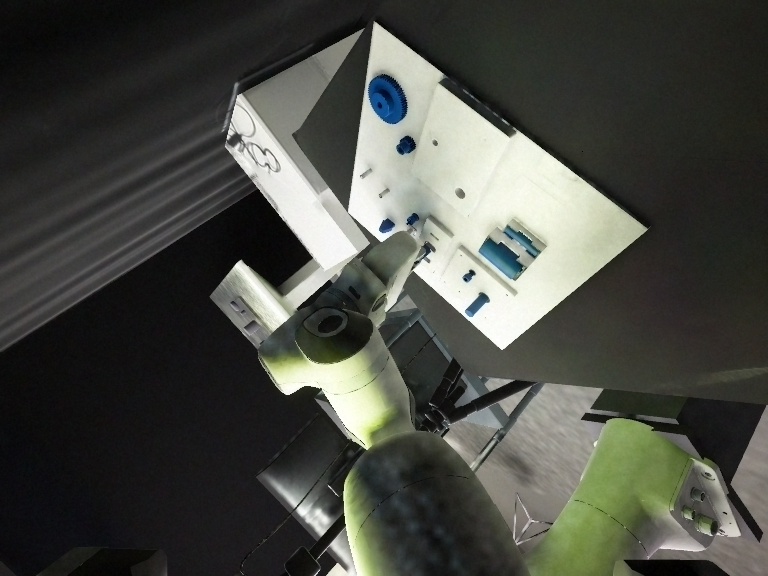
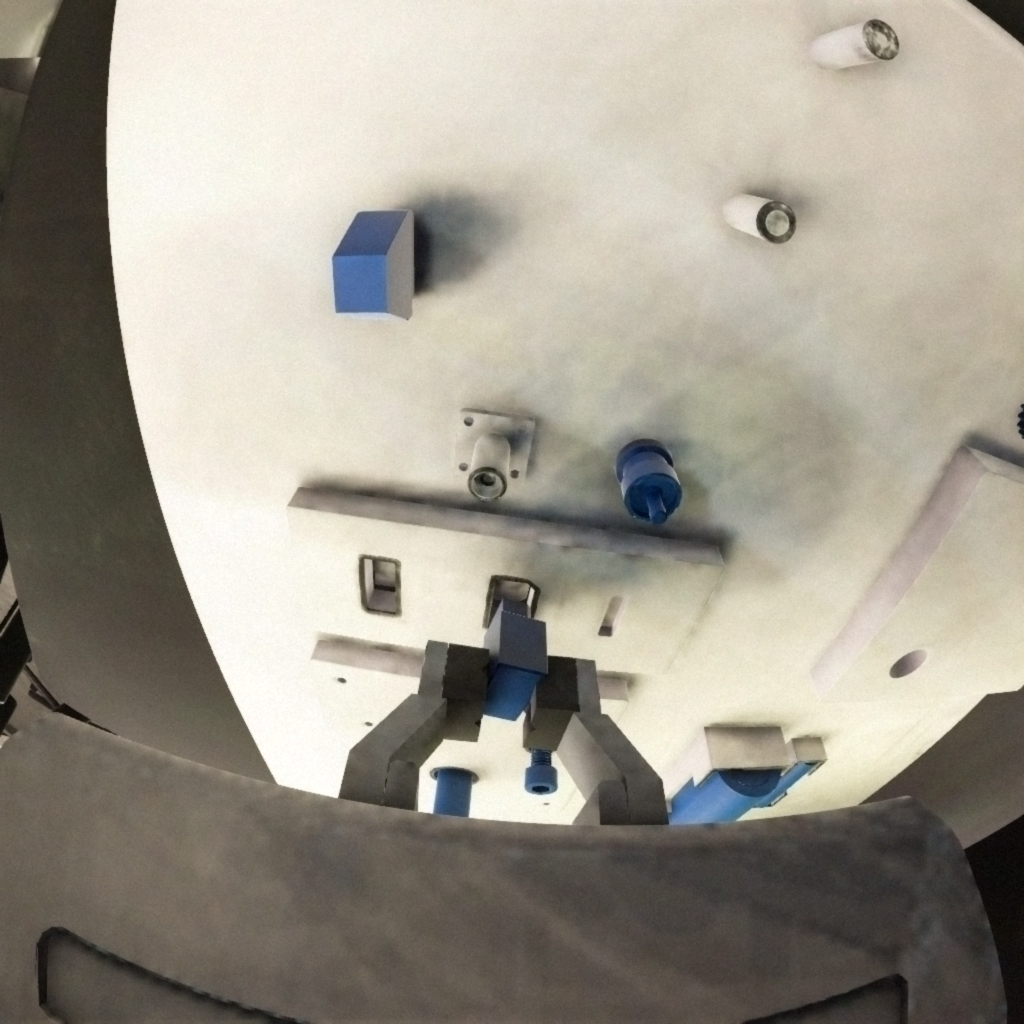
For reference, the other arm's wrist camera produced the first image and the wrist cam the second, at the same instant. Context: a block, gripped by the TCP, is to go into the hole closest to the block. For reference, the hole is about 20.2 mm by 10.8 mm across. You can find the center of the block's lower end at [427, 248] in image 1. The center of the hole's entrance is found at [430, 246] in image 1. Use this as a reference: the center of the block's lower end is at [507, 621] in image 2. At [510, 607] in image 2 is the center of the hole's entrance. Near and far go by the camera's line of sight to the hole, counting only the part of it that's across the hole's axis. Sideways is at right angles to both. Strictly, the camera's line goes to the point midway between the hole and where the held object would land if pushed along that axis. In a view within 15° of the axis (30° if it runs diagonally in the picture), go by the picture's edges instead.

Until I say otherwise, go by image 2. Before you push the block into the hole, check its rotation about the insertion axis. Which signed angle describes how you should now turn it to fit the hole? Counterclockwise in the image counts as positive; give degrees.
+11.6°

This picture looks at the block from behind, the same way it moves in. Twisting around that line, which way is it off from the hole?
Clockwise.

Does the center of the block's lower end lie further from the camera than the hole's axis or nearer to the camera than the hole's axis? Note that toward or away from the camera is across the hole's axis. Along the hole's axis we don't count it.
Nearer

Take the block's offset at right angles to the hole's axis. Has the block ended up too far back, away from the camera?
No
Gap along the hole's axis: 6.0 mm

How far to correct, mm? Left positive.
-0.6 mm

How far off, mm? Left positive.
0.6 mm
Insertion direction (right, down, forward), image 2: [0.04, -0.60, 0.80]

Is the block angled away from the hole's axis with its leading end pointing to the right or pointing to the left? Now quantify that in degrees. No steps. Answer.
1.3° left
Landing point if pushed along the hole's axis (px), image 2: [508, 605]
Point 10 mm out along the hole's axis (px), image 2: [509, 634]
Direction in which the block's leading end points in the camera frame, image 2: [0.02, -0.56, 0.83]

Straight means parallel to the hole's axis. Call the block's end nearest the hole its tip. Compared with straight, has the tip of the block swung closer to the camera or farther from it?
farther

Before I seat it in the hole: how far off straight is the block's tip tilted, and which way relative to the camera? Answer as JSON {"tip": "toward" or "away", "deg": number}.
{"tip": "away", "deg": 3.0}
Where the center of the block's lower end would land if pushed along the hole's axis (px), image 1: [429, 246]
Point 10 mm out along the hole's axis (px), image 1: [426, 250]
